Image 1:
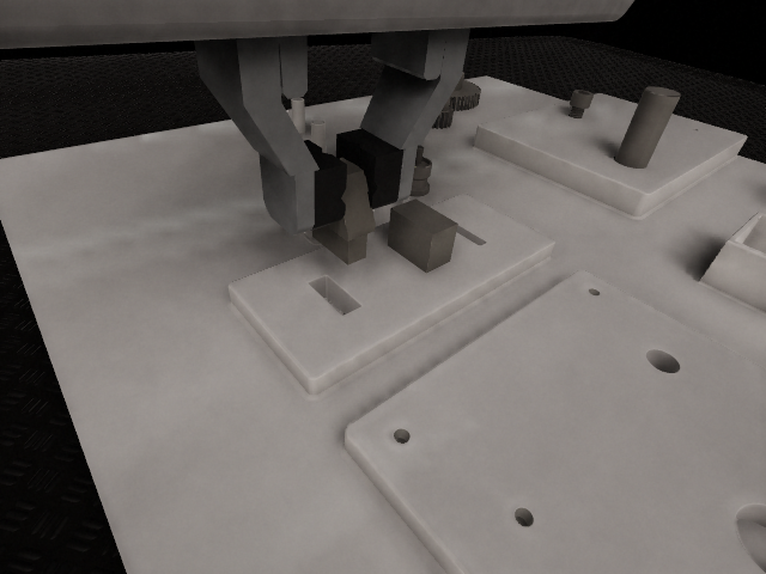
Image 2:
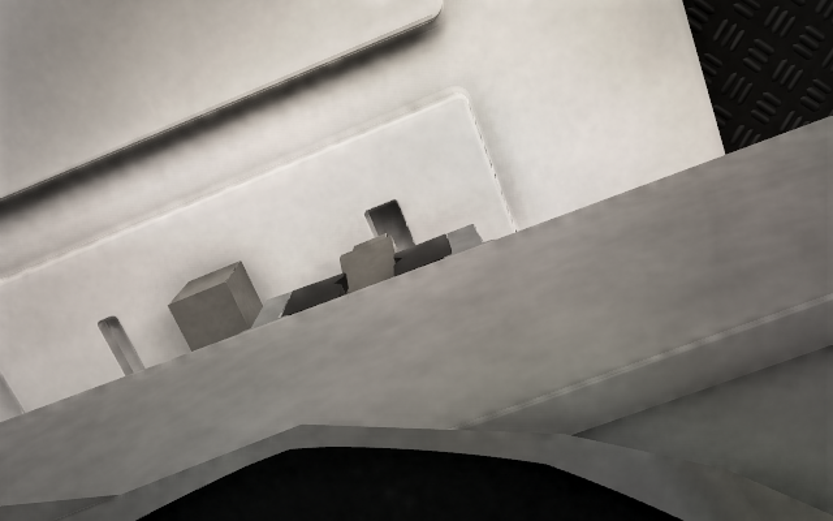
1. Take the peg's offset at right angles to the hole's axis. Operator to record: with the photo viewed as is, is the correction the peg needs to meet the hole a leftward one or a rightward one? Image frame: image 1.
Leftward

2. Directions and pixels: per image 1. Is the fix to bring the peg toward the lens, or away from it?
Toward the lens, 3.4 mm.
